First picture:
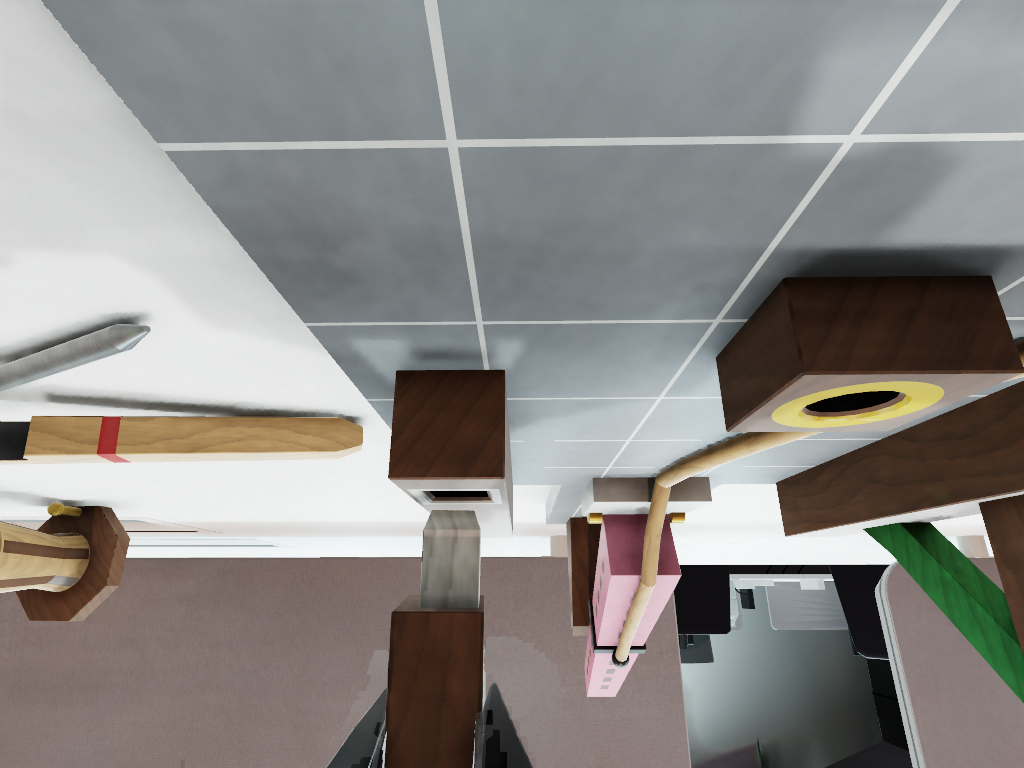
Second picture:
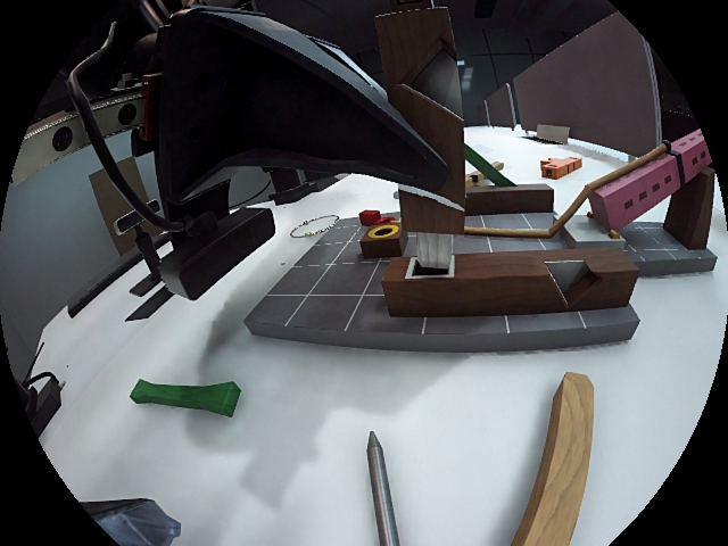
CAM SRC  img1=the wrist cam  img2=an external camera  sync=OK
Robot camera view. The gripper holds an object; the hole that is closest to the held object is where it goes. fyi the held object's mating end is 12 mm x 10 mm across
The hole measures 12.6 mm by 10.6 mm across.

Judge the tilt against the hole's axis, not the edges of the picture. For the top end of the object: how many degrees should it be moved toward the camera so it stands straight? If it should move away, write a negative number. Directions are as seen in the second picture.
-1.7°

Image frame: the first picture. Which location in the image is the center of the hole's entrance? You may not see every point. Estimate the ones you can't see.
(458, 497)

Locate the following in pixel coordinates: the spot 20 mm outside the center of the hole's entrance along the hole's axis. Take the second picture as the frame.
(424, 217)

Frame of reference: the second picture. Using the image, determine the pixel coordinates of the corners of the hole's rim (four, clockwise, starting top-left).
(415, 259), (448, 258), (447, 273), (411, 275)

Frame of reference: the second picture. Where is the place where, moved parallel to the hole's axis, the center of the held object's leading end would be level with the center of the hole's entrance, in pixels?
(436, 267)

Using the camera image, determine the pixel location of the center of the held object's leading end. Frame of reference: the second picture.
(435, 262)

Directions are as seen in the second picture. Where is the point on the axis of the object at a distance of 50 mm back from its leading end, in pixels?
(430, 121)

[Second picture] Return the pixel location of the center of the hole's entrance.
(431, 266)

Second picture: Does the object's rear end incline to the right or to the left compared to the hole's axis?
right

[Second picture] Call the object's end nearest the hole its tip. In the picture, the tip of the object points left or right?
left

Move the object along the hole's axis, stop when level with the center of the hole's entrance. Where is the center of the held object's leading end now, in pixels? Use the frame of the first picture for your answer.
(454, 498)

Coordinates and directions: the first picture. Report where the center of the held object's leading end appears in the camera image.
(454, 510)

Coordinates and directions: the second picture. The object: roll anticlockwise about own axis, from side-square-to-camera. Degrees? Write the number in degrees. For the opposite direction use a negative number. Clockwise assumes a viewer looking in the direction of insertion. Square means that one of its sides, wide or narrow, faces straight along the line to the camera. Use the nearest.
-6.7

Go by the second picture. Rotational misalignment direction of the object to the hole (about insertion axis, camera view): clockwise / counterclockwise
clockwise

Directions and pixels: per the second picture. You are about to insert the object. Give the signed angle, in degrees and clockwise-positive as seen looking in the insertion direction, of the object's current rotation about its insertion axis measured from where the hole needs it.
+3.4°

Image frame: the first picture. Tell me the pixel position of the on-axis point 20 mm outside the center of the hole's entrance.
(454, 615)

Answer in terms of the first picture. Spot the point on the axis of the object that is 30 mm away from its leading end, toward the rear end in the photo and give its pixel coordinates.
(448, 688)

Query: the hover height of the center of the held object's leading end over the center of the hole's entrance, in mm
2.1 mm

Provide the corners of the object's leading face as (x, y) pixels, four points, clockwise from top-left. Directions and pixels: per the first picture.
(428, 509), (477, 510), (477, 511), (433, 510)

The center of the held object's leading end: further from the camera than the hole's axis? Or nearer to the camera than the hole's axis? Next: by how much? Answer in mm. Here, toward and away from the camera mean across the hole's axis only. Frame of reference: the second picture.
nearer, 1.1 mm
